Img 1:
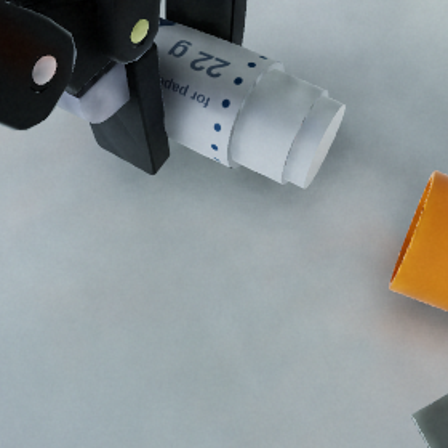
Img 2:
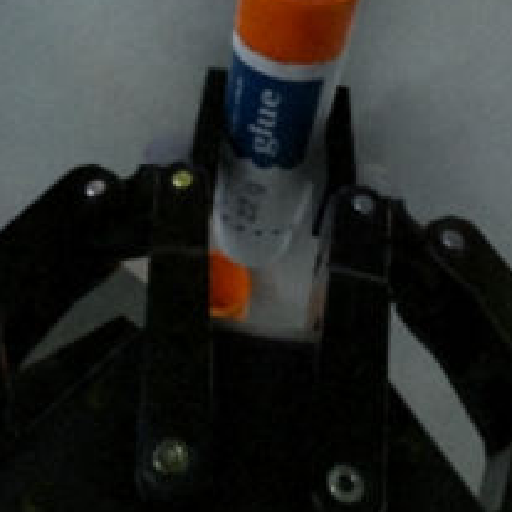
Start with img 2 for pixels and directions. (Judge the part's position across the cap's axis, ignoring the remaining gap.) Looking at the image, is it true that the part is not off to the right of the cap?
No
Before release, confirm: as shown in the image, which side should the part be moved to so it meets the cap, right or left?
Left
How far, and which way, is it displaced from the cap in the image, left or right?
10 mm right
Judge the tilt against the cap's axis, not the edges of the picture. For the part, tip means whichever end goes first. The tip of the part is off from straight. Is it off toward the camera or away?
away
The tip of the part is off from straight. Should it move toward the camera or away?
toward
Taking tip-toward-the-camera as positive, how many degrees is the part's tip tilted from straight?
-8 degrees
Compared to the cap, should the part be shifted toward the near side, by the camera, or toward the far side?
Toward the far side, 3 mm.
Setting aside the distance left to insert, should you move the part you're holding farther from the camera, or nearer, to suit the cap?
Farther
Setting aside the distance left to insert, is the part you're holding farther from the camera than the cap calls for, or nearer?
Nearer
